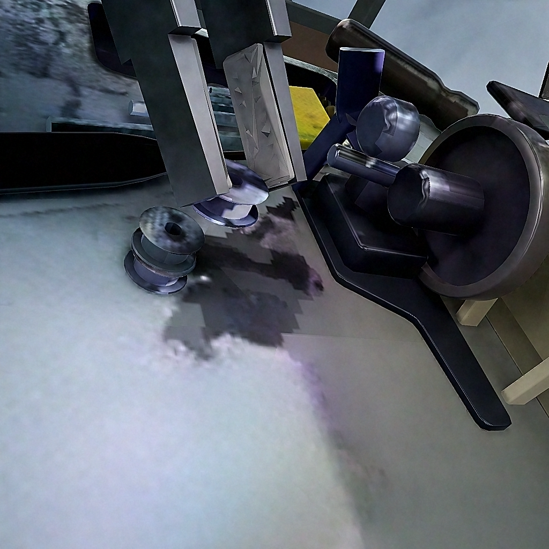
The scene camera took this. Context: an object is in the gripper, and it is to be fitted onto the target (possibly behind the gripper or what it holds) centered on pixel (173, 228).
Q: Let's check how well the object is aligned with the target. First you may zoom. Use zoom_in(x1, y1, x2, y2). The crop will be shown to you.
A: zoom_in(80, 160, 320, 400)
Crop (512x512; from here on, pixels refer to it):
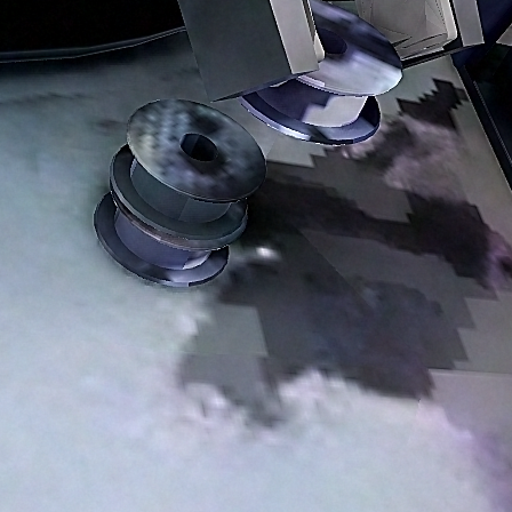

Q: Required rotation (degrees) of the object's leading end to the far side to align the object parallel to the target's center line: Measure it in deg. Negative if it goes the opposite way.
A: 3

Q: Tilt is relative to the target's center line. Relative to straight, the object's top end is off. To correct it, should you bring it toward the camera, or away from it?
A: toward

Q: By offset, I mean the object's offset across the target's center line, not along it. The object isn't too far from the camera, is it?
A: No, it isn't.

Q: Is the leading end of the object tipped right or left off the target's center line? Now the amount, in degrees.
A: right, 4°

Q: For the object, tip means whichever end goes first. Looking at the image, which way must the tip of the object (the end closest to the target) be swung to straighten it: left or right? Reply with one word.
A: left
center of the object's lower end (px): [303, 95]
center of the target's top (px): [199, 147]
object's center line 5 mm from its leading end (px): [315, 65]
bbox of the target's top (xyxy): [126, 97, 267, 200]
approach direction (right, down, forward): [-0.43, 0.68, 0.60]
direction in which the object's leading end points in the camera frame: [-0.37, 0.74, 0.56]
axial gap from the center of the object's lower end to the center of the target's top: 23.2 mm
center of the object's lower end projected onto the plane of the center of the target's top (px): [241, 215]
